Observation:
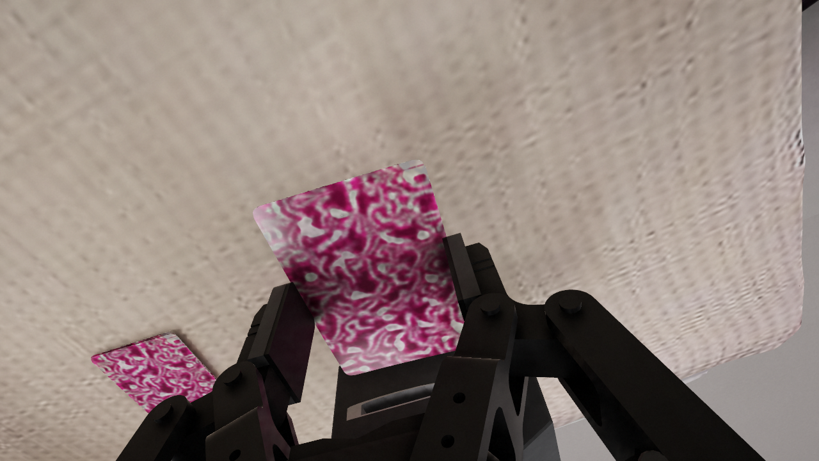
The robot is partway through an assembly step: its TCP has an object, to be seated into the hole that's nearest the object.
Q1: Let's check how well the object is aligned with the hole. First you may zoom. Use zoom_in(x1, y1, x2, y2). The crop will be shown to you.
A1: zoom_in(270, 130, 600, 460)
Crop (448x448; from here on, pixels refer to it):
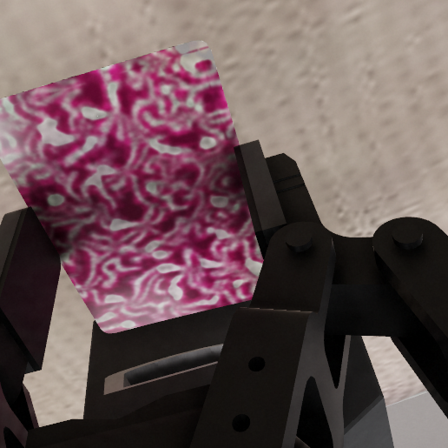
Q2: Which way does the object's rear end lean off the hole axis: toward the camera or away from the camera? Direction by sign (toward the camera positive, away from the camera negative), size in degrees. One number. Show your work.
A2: Leading end at [192, 313]
50 mm back along its center line: [139, 193]
If it were straight, that would be at [138, 194]
The difference has a component of 0.5 px away from the camera
At about 2.19 px/mm, that's 0.5 / 2.19 = 0.2 mm
Its rear end leans asin(0.2 / 50) = 0° that way
Answer: 0
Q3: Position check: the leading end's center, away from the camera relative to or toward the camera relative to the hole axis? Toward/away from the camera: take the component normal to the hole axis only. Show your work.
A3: Leading end at [192, 313], hole at [216, 352]
Gap along the axis ≈ 17.6 mm
Pushed straight in, it lands at [208, 347]
Its miss has a component of 8.7 px away from the camera
Scale that way ≈ 2.55 px/mm
Offset = 8.7 / 2.55 = 3.4 mm
Answer: away
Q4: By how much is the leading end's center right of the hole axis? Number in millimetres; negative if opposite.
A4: -1.9
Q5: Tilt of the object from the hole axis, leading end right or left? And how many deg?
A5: 1° left
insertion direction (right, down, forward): [0.29, 0.79, 0.53]
